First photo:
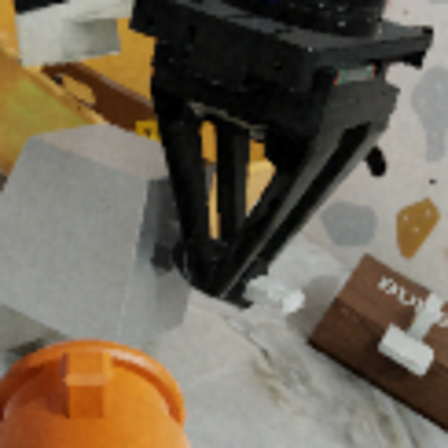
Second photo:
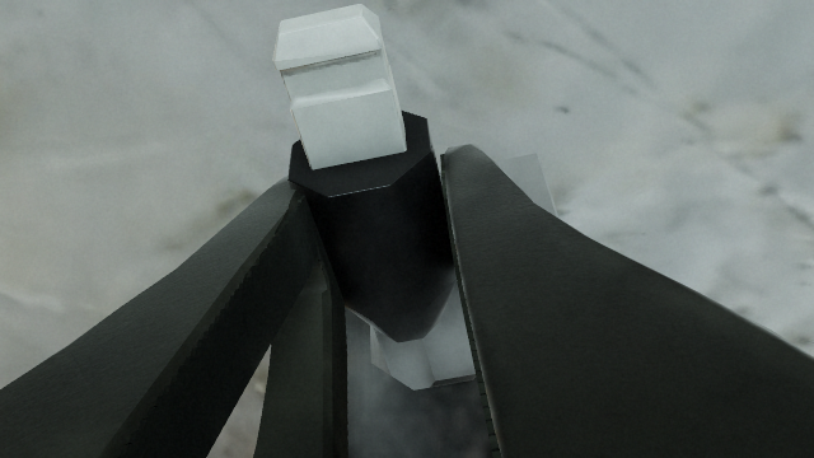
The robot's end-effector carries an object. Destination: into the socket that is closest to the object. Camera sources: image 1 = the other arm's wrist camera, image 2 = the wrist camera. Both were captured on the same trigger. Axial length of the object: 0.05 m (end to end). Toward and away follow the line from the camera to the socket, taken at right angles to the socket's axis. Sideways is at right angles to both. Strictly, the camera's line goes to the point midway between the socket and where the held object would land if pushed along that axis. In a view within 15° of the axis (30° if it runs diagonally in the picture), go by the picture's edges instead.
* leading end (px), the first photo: (177, 251)
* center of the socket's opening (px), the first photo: (169, 248)
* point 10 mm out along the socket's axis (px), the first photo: (192, 257)
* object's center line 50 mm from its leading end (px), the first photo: (297, 305)
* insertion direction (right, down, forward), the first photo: [-0.78, -0.21, 0.60]
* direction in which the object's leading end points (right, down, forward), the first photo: [-0.76, -0.25, 0.59]
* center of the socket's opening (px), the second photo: (436, 328)
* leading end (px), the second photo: (409, 318)
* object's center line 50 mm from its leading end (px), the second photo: (320, 17)
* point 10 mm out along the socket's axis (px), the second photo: (424, 285)
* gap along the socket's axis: 1 mm
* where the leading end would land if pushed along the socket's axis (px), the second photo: (410, 324)
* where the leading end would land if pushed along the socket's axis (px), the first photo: (174, 250)
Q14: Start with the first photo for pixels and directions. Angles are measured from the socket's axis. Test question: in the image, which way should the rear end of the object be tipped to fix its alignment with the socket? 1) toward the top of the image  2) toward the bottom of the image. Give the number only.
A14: 1
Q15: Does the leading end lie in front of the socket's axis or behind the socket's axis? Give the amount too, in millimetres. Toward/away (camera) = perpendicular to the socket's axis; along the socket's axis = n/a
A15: behind, 4 mm
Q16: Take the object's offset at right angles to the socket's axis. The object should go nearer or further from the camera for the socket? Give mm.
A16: Nearer, 4 mm.
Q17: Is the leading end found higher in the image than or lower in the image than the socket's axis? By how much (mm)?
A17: 0 mm
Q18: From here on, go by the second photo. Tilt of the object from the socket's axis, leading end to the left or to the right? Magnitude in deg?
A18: left, 1°
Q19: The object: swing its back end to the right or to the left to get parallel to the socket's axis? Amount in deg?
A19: left, 1°
